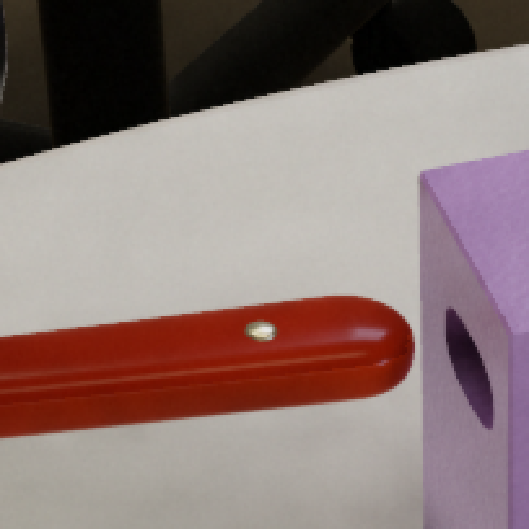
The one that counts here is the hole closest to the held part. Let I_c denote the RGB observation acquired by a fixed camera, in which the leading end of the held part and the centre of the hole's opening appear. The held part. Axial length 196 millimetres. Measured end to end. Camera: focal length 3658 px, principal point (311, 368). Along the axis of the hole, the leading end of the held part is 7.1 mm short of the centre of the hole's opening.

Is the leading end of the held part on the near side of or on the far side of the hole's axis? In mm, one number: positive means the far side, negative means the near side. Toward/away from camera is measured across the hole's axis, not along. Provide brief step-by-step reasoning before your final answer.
Leading end at (411, 338), hole at (469, 367)
Gap along the axis ≈ 7.1 mm
Pushed straight in, it lands at (464, 327)
Its miss has a component of 3.9 px to the near side
Scale that way ≈ 1.94 px/mm
Offset = 3.9 / 1.94 = 2.0 mm
Answer: -2.0
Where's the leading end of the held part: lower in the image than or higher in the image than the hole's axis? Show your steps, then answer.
Leading end at (411, 338), hole at (469, 367)
Gap along the axis ≈ 7.1 mm
Pushed straight in, it lands at (464, 327)
Its miss has a component of 40.3 px toward the top of the picture
Scale that way ≈ 7.84 px/mm
Offset = 40.3 / 7.84 = 5.1 mm
Answer: higher
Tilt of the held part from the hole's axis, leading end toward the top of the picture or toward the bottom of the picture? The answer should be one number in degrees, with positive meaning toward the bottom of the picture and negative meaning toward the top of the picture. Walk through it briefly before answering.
Leading end at (411, 338)
30 mm back along its center line: (182, 371)
If it were straight, that would be at (183, 385)
The difference has a component of 14.0 px toward the top of the picture
At about 7.99 px/mm, that's 14.0 / 7.99 = 1.8 mm
Its tail end leans asin(1.8 / 30) = 3° that way, so its leading end points toward the bottom of the picture
Answer: 3
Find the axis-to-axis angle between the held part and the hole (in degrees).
4°
